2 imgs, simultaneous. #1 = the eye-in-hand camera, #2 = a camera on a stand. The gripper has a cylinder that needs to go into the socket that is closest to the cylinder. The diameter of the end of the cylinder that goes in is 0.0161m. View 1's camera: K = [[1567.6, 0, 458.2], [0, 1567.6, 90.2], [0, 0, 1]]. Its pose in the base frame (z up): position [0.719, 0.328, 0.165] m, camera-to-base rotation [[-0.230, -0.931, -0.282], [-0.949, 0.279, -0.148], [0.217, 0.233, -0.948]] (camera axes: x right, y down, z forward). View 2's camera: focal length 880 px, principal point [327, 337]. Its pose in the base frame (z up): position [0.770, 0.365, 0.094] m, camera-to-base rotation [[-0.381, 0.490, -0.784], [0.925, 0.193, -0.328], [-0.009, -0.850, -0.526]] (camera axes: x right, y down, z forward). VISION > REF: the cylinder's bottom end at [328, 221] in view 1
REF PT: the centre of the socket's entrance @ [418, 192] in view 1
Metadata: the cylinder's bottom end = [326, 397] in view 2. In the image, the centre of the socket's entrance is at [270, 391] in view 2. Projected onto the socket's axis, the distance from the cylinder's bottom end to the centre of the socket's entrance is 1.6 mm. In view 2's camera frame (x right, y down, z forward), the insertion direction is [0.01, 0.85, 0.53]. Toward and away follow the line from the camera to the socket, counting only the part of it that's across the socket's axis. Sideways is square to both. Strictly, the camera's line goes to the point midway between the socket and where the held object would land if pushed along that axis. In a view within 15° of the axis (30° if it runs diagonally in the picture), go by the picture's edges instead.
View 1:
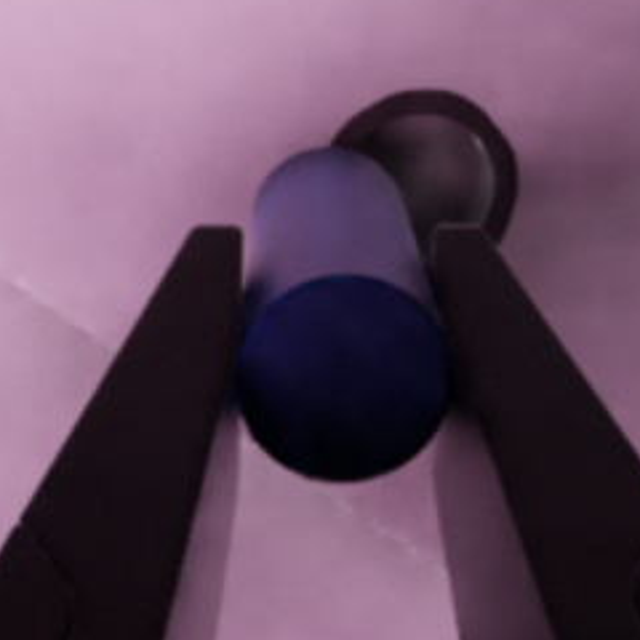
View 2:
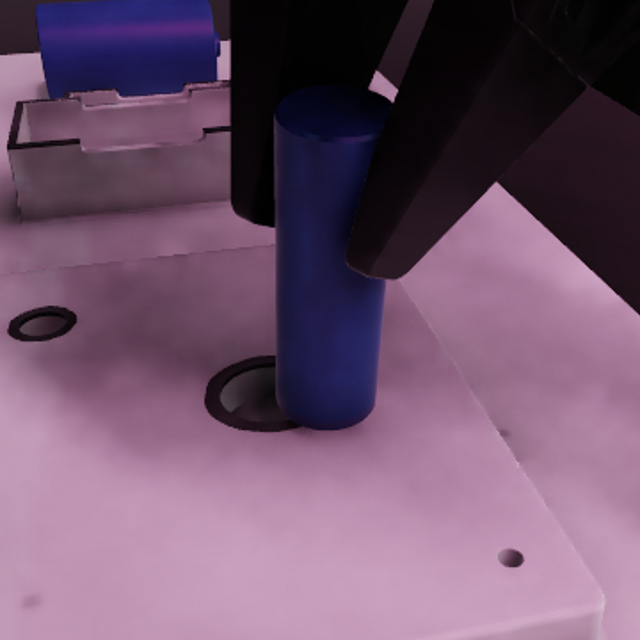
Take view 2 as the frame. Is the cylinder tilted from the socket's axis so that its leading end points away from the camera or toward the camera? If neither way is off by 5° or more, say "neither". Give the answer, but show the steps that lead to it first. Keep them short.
If it were straight, the cylinder would be seen about 54° from end-on
It's seen about 46° from end-on
Its tail end leans 54 - 46 = 8° toward the camera, so its leading end points away from the camera
Answer: away

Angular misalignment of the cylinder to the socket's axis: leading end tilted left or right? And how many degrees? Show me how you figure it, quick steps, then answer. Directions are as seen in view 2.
Leading end at [326, 397]
30 mm back along its center line: [332, 241]
If it were straight, that would be at [324, 226]
The difference has a component of 6.8 px right
At about 7.07 px/mm, that's 6.8 / 7.07 = 1.0 mm
Its tail end leans asin(1.0 / 30) = 2° that way, so its leading end points left
Answer: left, 2°

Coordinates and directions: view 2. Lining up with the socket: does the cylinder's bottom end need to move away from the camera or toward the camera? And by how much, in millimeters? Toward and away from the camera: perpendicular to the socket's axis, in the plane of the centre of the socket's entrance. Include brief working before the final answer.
View 2: leading end at [326, 397], socket at [270, 391]
View 1: leading end at [328, 221], socket at [418, 192]
Let g be the gap along the axis, d the offset away from view 2's camera, and s the offset to the right in view 2
s ≈ 9.0 mm
In view 2 it looks -1.5 mm out along the axis: 0.82 g + 0.57 d - 0.02 s = -1.5
In view 1 it looks -2.6 mm out along the axis: 0.35 g + 0.93 d + 0.12 s = -2.6
Solving: g = 1.5 mm, d = -4.5 mm
Answer: away, 4.5 mm
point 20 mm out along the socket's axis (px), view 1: [459, 254]
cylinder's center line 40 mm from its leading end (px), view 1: [339, 339]
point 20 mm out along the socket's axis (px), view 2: [265, 285]
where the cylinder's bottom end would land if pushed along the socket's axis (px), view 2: [326, 405]
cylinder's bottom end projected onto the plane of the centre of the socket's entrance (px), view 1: [326, 216]

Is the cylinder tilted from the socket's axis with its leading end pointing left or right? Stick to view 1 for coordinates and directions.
right

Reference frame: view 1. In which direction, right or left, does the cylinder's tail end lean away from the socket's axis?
left
